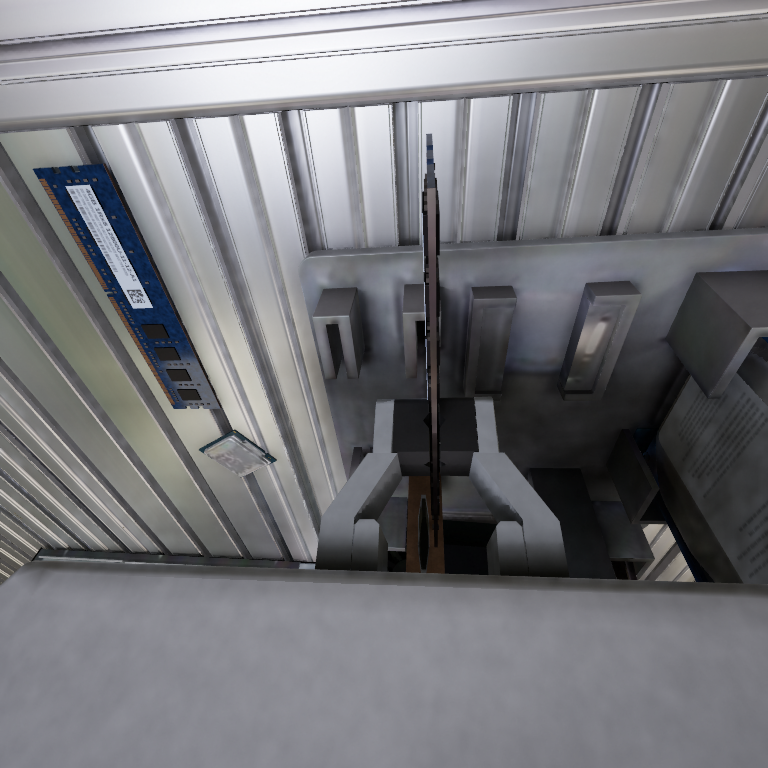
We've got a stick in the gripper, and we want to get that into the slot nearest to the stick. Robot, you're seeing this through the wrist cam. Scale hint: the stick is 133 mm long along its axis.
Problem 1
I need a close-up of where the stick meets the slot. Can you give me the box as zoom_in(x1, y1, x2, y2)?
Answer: zoom_in(310, 220, 680, 590)
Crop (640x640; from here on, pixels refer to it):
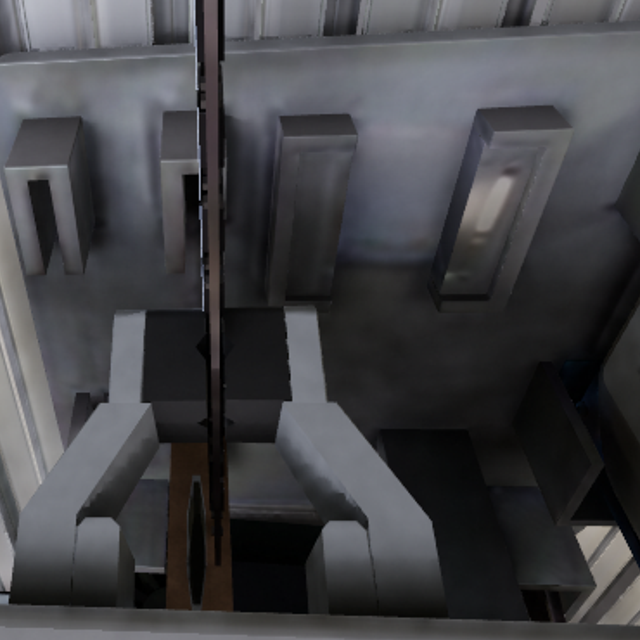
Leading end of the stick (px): (216, 503)
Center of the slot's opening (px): (196, 538)
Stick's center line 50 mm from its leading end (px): (214, 375)
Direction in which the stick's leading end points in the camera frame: [0.09, 0.70, 0.71]
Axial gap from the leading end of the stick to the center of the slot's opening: 4.7 mm
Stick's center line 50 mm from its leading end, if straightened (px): (217, 362)

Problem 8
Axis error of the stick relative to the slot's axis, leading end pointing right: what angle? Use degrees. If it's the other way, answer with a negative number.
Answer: 1

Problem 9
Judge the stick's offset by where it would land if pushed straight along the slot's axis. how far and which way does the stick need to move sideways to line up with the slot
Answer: 4.8 mm left

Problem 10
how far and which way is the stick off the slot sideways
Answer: 4.8 mm right

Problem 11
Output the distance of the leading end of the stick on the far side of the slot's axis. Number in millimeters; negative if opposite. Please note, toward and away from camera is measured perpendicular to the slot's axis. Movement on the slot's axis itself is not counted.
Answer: 6.5

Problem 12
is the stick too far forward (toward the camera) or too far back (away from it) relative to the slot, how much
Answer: too far back, 6.5 mm

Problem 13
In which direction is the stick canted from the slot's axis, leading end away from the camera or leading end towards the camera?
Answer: Away
